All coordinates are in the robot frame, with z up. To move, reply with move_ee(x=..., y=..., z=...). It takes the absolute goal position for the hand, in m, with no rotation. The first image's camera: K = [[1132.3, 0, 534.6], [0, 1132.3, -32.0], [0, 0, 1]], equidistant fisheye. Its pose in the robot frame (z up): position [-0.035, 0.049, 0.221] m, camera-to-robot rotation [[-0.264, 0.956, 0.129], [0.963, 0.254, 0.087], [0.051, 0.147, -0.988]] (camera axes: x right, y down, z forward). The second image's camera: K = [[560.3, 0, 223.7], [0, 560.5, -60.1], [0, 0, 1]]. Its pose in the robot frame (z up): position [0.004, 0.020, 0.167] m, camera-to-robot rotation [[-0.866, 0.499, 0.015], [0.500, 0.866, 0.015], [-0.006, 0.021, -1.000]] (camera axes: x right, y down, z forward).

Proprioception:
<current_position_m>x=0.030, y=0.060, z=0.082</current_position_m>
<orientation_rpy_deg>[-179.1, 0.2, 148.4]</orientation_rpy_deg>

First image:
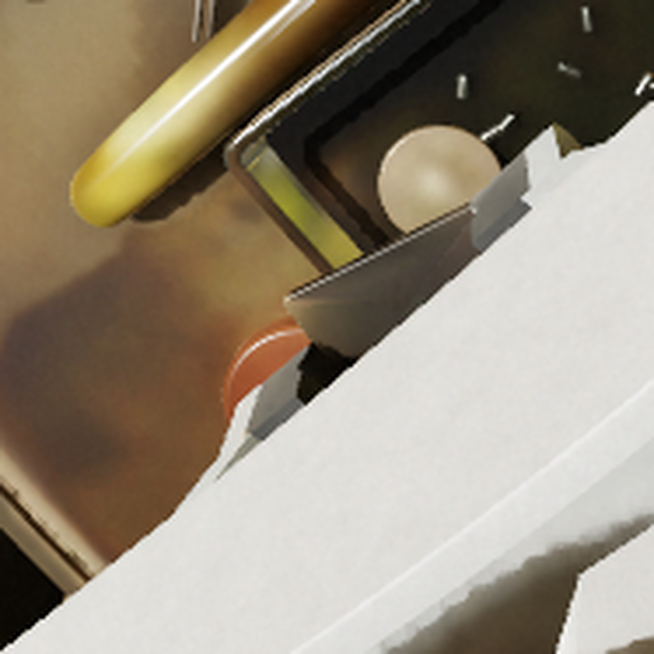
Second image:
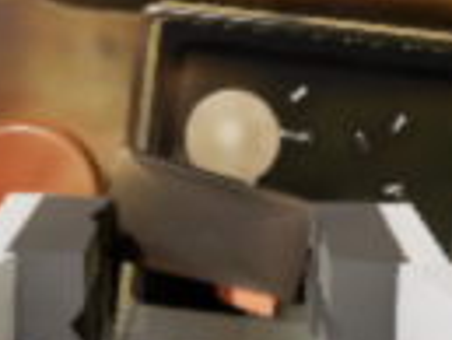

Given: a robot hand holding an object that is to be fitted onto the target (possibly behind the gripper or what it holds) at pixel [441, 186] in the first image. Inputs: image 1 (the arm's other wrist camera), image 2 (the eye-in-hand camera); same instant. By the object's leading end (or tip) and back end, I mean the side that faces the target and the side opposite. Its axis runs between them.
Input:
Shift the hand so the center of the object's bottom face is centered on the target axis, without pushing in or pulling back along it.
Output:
move_ee(x=0.027, y=0.062, z=0.082)
